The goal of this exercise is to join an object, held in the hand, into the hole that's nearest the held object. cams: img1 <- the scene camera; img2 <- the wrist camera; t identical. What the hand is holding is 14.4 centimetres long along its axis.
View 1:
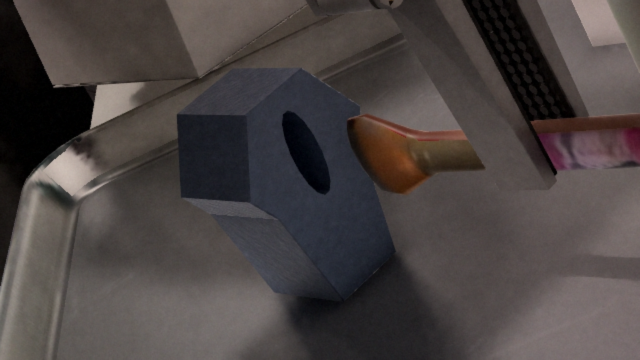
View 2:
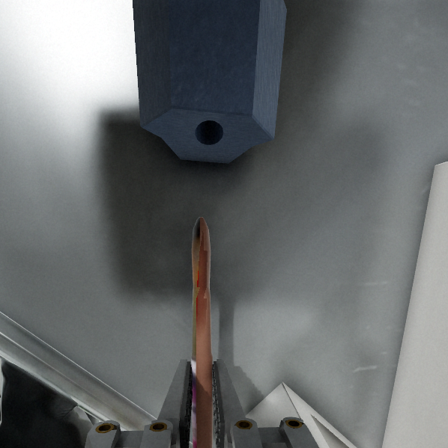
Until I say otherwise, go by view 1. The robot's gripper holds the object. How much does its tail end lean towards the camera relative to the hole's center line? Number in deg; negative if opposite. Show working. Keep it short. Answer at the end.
If it were straight, the object would be seen about 40° from end-on
It's seen about 39° from end-on
Its tail end leans 40 - 39 = 1° towards the camera, so its leading end points away from the camera
=> 1
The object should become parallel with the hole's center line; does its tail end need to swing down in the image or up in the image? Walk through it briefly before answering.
Leading end at (359, 156)
50 mm back along its center line: (458, 150)
If it were straight, that would be at (460, 160)
The difference has a component of 9.6 px up in the image
At about 3.12 px/mm, that's 9.6 / 3.12 = 3.1 mm
Its tail end leans asin(3.1 / 50) = 4° that way, so its leading end points down in the image
=> Down
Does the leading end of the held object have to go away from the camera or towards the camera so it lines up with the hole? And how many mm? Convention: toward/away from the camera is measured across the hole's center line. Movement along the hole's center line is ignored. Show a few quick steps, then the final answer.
View 1: leading end at (359, 156), hole at (306, 153)
View 2: leading end at (200, 219), hole at (209, 134)
Let g be the gap along the axis, d the offset away from view 1's camera, and s the offset downward in view 1
s ≈ 0.4 mm
In view 1 it looks 18.1 mm out along the axis: 0.63 g + 0.78 d = 18.1
In view 2 it looks 32.5 mm out along the axis: 0.97 g + 0.15 d + 0.19 s = 32.5
Solving: g = 34.1 mm, d = -4.3 mm
=> 4.3 mm away
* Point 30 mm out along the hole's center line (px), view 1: (361, 155)
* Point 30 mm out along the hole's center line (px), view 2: (207, 210)
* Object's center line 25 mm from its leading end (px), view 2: (201, 272)
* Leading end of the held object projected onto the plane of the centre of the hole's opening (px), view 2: (201, 131)
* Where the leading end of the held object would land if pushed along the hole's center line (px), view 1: (297, 153)
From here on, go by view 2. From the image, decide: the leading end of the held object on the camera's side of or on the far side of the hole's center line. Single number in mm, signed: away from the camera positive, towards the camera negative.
-2.3
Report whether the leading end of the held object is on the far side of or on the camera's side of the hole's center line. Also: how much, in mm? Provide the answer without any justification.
2.3 mm to the camera's side
